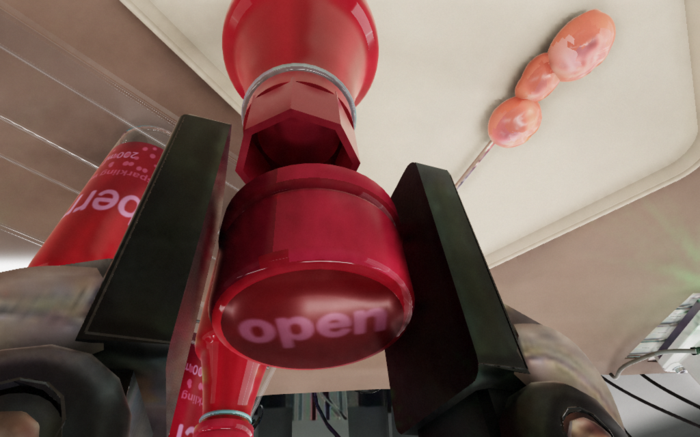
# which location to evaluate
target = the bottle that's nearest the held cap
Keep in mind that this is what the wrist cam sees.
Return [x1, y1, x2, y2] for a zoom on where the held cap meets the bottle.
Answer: [70, 0, 490, 420]
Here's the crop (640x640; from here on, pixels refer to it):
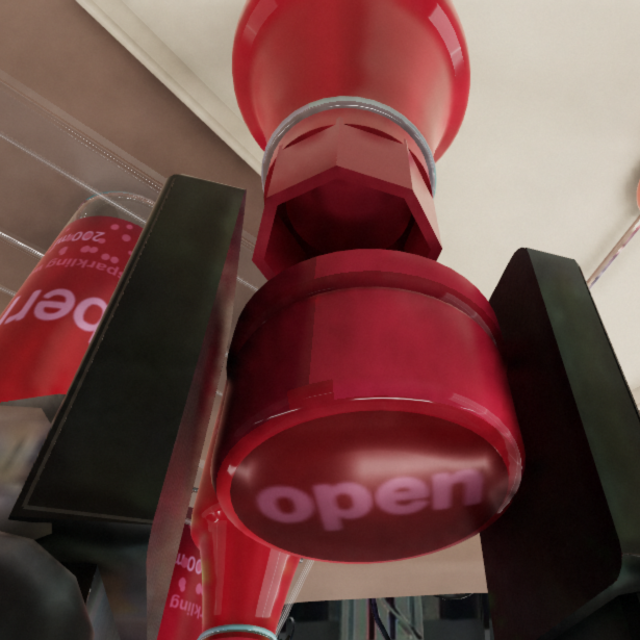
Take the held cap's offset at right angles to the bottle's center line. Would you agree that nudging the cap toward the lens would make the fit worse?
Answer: No
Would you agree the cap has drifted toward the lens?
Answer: No
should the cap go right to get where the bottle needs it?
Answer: no
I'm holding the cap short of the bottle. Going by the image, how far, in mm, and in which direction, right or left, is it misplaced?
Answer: 2.7 mm, right
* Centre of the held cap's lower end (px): (370, 358)
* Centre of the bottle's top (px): (347, 254)
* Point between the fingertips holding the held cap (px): (375, 299)
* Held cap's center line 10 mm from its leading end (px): (371, 431)
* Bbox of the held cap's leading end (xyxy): [233, 248, 501, 439]
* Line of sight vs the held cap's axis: 45 degrees
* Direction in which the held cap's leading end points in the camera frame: [-0.09, -0.68, 0.73]
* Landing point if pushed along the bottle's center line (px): (368, 271)
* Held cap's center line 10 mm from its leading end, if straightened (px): (371, 429)
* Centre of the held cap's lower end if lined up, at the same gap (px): (345, 340)
